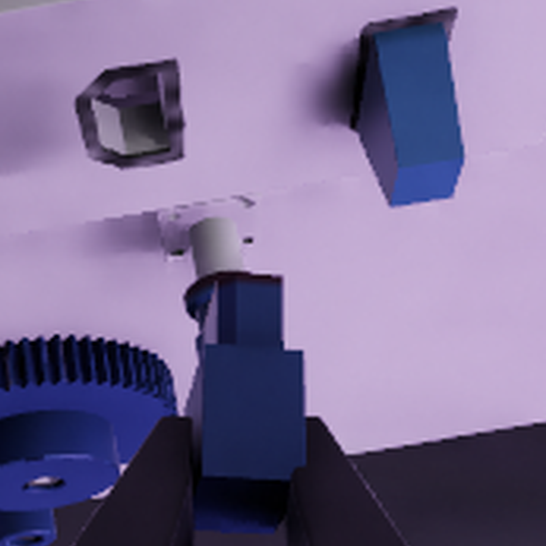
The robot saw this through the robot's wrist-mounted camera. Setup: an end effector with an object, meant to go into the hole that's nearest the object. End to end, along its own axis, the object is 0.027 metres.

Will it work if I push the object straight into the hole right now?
Not yet. Swing the object's rear end 10° right, pivoting on its leading end. Move the object 9 mm left. Then push it straight in.
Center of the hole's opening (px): [131, 120]
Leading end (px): [240, 304]
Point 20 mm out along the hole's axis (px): [154, 248]
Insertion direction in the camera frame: [-0.16, -0.92, 0.37]
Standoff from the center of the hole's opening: 30 mm
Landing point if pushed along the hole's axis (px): [200, 107]
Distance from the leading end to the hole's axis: 9 mm
